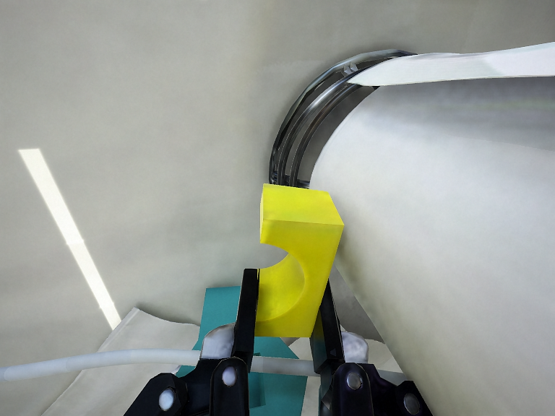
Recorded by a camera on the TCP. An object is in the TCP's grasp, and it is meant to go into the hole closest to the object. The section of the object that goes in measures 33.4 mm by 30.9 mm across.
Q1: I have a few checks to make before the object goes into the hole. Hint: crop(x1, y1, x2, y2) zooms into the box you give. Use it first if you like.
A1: crop(90, 116, 390, 416)
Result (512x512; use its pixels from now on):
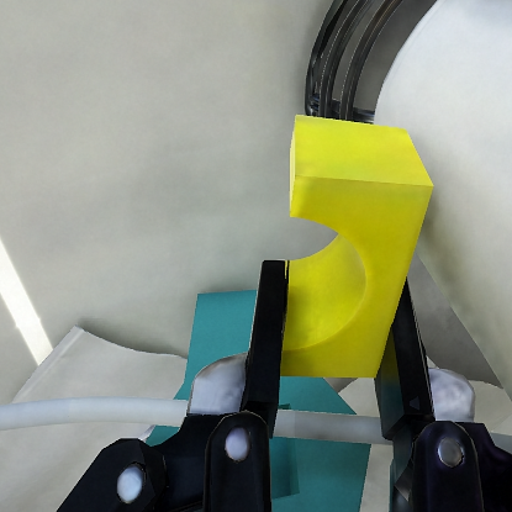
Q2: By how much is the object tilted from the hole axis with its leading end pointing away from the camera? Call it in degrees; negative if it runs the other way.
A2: 0
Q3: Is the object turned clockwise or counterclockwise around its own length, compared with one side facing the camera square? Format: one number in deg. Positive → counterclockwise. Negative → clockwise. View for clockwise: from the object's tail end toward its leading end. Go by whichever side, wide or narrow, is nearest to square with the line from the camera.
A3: 13
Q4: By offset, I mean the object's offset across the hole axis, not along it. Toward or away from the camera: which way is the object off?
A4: Toward the camera
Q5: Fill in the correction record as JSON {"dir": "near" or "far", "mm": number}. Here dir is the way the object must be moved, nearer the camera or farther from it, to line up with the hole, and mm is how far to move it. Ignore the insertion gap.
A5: {"dir": "far", "mm": 5.7}
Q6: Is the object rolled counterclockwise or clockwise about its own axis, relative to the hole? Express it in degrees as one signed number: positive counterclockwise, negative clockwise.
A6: -11
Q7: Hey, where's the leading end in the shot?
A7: [324, 327]
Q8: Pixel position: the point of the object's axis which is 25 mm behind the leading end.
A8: [337, 264]
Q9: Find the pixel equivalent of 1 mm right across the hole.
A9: 2.5
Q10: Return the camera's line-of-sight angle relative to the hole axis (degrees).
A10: 27
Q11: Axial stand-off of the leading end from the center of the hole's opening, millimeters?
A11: 82.1 mm
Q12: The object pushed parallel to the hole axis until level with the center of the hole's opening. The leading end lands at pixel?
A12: [294, 473]
